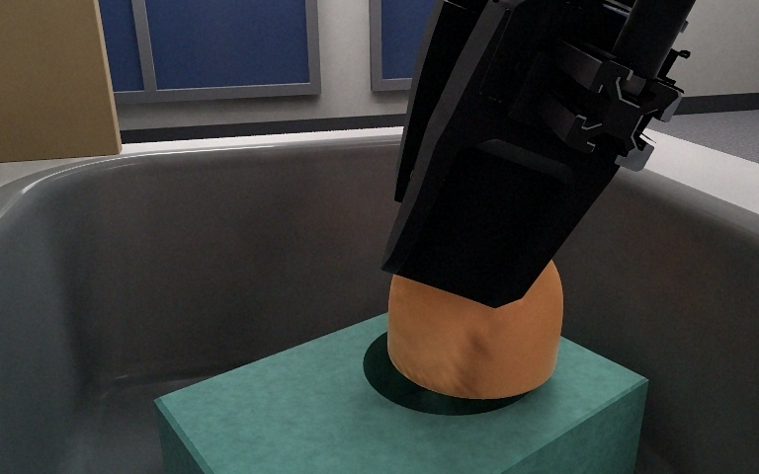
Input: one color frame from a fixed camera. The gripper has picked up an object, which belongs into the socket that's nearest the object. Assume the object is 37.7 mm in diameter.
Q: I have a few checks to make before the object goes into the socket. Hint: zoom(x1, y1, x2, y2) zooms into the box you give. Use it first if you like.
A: zoom(260, 24, 710, 474)
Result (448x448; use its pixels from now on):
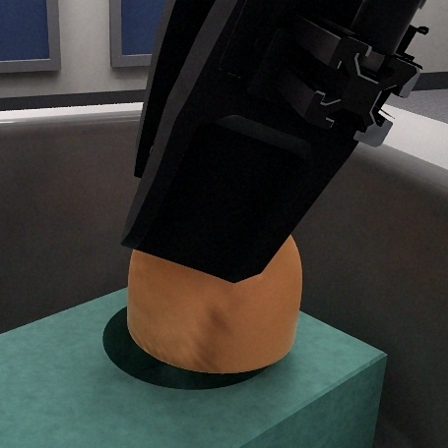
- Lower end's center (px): (208, 325)
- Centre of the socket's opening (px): (188, 335)
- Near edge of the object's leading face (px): (207, 375)
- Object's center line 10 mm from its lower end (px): (212, 286)
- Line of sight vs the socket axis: 58°
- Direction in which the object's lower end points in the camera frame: [-0.03, 0.93, 0.37]
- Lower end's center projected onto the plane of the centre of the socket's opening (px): (207, 343)
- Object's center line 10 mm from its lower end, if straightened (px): (210, 286)
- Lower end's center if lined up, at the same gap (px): (189, 318)
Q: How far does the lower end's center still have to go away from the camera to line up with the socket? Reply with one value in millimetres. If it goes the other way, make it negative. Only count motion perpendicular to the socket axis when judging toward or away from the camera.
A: 3
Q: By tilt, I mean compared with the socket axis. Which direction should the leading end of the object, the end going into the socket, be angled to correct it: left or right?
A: right
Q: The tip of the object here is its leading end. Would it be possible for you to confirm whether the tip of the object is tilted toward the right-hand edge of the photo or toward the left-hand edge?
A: It is tilted toward the left-hand edge.
